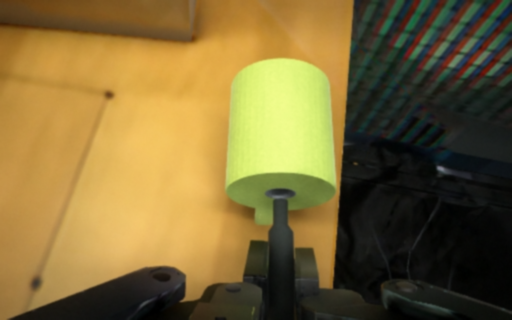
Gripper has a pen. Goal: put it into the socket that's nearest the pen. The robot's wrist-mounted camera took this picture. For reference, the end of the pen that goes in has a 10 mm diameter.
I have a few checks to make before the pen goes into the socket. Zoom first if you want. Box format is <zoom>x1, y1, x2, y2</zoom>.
<zoom>220, 140, 350, 270</zoom>
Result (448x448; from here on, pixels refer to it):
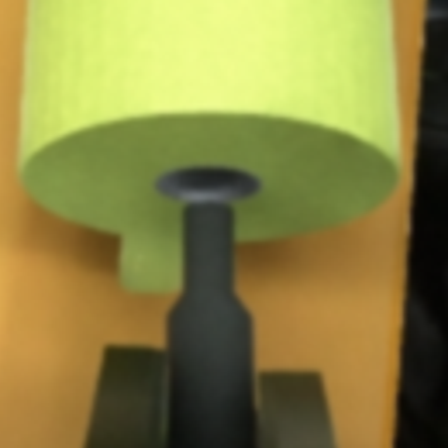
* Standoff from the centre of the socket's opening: 2.3 mm
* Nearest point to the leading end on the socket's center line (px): [208, 204]
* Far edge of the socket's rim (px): [208, 201]
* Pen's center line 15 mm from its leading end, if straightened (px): [208, 337]
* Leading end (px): [208, 210]

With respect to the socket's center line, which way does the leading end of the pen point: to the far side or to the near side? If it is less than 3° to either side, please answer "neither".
neither

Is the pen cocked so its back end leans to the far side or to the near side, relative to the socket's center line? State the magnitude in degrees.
1.1° to the near side
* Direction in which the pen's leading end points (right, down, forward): [0.02, -0.90, 0.44]
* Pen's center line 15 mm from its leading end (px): [208, 337]
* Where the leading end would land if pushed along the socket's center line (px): [208, 191]
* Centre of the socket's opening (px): [208, 185]
